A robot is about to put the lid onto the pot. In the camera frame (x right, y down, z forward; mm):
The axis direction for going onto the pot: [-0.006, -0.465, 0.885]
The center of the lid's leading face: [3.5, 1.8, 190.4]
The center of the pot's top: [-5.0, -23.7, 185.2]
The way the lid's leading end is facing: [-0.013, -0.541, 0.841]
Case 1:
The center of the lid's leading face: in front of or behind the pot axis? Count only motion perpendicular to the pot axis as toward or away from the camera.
Behind
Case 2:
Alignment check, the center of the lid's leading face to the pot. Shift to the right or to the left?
Left
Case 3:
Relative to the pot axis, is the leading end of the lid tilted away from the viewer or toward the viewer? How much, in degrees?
Toward, 5°
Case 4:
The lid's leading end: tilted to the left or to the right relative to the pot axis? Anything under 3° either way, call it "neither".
neither
